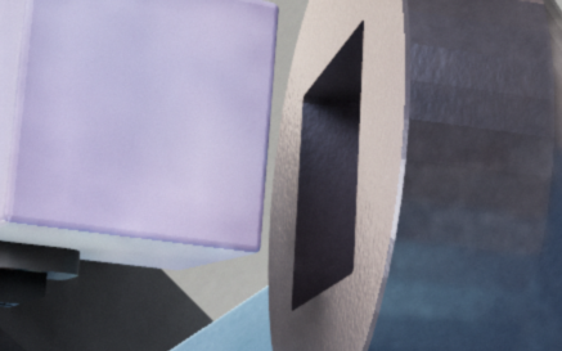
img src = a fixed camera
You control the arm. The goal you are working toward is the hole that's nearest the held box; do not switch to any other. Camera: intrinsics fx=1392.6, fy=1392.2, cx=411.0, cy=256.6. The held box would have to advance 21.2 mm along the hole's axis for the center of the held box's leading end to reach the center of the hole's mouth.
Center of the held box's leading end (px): (228,145)
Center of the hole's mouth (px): (325,173)
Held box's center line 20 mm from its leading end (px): (138,131)
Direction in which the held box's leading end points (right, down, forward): [0.88, 0.11, 0.46]
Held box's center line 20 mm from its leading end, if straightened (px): (135,133)
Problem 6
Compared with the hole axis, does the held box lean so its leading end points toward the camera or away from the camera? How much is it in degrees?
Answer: Away, 9 degrees
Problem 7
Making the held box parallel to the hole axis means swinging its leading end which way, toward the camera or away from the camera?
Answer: Toward
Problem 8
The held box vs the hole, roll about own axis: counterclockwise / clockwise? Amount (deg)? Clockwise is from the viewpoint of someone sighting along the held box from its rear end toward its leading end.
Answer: Clockwise, 5 degrees
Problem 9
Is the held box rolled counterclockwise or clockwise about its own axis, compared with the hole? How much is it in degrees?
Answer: Clockwise, 5 degrees
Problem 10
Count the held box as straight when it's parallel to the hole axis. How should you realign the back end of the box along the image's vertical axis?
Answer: Tilt it down
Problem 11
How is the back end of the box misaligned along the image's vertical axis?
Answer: Tilted up
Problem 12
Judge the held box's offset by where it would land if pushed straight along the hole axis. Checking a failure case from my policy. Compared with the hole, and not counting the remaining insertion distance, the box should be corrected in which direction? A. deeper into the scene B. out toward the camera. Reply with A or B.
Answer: B
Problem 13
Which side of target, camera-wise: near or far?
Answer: Far.
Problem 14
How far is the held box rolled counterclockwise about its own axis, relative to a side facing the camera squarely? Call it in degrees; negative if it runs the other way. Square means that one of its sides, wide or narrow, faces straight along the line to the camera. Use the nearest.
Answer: +12
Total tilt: 10 degrees
